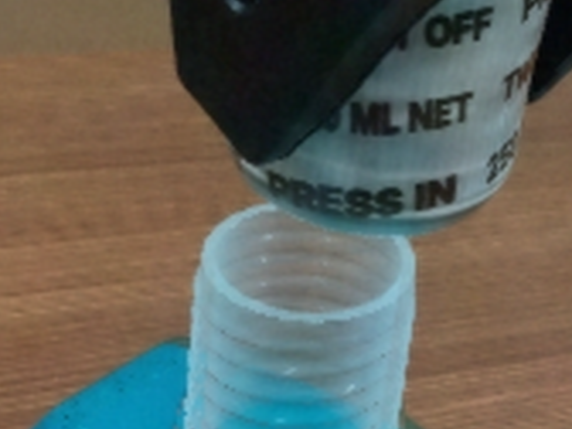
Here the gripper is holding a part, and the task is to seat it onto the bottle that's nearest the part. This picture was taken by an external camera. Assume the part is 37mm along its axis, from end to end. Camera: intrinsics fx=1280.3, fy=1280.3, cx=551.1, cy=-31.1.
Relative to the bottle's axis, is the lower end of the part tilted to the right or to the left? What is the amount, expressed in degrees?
4 deg left
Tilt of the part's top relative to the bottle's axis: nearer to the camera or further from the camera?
nearer
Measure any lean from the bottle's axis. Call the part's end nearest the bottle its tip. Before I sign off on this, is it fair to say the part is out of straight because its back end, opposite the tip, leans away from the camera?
No
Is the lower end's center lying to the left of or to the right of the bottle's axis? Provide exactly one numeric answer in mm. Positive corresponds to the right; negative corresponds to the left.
4.6
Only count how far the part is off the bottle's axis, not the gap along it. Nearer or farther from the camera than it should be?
farther
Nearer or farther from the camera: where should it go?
nearer
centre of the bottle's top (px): x=310, y=256
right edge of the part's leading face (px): x=500, y=177
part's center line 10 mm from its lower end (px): x=379, y=80
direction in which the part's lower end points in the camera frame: [-0.23, 0.89, 0.39]
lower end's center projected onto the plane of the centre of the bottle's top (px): x=354, y=236
